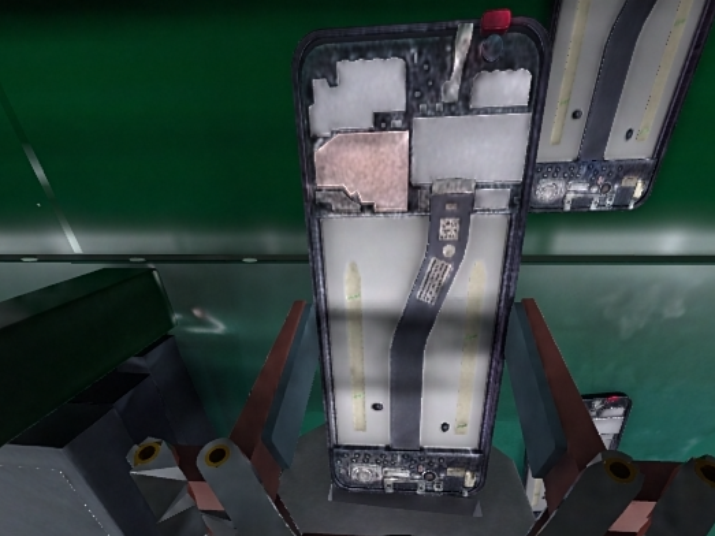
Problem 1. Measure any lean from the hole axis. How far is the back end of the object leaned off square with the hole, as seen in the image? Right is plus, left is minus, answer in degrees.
-7°

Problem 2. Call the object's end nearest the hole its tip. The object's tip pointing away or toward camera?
toward
